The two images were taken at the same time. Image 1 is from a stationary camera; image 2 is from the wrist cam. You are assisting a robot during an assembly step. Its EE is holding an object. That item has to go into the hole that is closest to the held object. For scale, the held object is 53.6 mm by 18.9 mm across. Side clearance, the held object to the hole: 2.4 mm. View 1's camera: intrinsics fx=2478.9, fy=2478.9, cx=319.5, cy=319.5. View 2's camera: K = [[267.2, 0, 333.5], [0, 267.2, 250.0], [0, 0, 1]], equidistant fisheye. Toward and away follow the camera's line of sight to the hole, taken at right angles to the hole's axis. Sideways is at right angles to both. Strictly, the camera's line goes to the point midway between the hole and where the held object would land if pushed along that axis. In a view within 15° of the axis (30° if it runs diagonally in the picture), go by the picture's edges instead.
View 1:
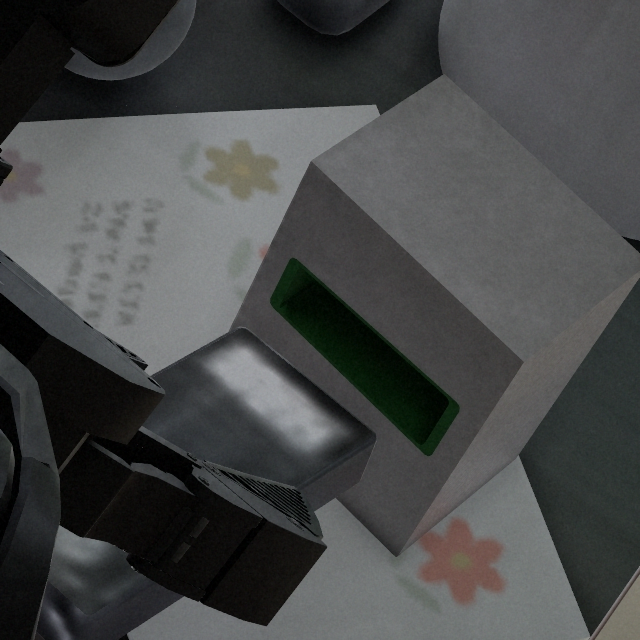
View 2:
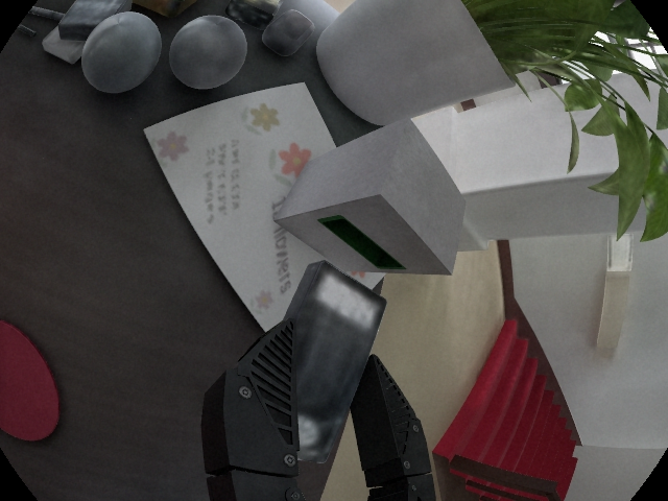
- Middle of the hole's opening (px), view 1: x=362, y=353
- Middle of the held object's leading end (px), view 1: x=304, y=398
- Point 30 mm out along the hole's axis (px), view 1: x=293, y=405
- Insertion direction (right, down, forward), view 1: [0.65, -0.46, 0.61]
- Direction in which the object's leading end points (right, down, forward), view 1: [0.66, -0.38, 0.65]
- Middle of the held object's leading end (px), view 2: x=350, y=281
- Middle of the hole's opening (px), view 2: x=364, y=245
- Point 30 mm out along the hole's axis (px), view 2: x=347, y=288
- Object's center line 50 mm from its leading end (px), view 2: x=319, y=358
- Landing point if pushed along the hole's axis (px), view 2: x=364, y=246
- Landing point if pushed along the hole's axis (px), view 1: x=362, y=355
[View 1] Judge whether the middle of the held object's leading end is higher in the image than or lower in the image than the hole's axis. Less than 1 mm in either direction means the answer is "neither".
neither
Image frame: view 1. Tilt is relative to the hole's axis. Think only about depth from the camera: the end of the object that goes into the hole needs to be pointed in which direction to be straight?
Toward the camera
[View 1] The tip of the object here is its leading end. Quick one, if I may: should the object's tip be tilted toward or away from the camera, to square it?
Toward
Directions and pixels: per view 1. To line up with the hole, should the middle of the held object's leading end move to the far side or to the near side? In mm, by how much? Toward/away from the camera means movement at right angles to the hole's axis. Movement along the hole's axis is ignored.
Near side, 0.4 mm
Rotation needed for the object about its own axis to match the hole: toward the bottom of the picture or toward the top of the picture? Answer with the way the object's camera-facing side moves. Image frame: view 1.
Down
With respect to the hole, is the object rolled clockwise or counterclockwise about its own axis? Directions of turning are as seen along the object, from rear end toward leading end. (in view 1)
Counterclockwise
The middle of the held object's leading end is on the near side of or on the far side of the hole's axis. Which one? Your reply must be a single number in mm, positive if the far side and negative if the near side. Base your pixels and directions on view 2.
+0.5
